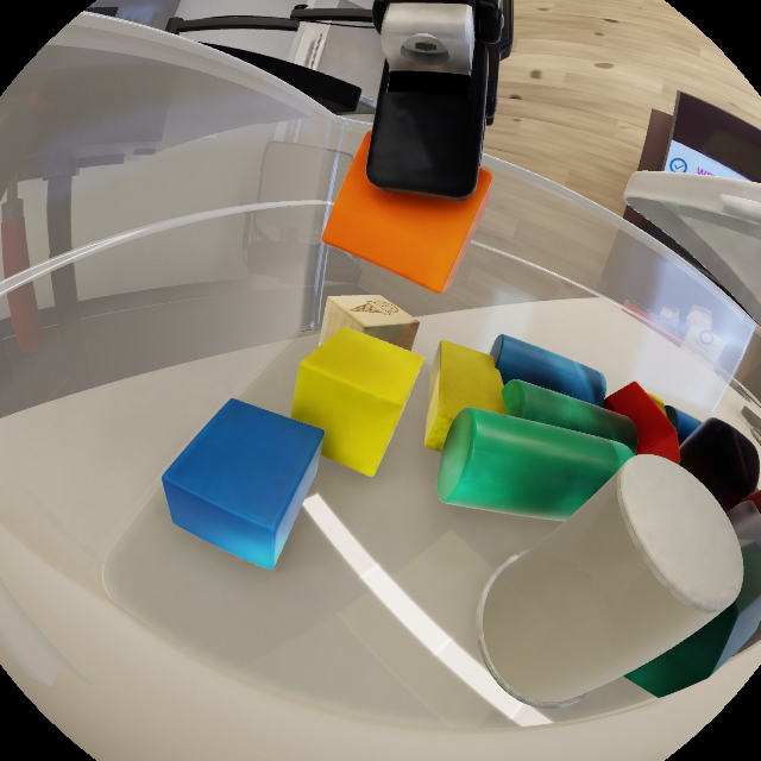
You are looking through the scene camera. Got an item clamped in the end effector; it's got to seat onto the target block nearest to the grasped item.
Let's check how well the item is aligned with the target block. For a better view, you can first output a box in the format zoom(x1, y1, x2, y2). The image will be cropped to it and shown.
zoom(210, 170, 520, 480)
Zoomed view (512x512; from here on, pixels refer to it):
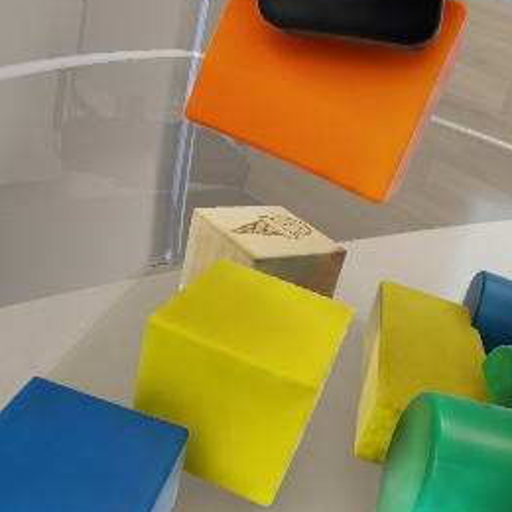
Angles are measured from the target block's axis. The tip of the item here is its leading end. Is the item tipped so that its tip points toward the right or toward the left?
Its tip points toward the left.
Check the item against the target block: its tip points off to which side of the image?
Left
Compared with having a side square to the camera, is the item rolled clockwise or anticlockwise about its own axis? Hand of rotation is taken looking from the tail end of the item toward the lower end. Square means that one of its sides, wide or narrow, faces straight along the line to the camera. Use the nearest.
clockwise
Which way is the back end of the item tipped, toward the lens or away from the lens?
Away from the lens
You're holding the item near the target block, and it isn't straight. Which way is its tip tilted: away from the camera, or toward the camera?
toward
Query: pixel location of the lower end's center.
(300, 159)
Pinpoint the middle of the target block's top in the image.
(261, 309)
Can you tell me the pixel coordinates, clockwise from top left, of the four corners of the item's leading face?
(178, 116), (247, 128), (395, 197), (380, 207)
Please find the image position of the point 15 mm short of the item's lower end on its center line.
(340, 73)
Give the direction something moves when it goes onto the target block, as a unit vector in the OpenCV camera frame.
[-0.24, 0.82, 0.53]
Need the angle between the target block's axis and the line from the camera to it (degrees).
61 degrees
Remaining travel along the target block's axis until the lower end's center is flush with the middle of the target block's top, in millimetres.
27.7 mm
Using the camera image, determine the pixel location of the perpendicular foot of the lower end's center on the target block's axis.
(301, 159)
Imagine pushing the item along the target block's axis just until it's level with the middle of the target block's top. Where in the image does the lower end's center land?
(261, 309)
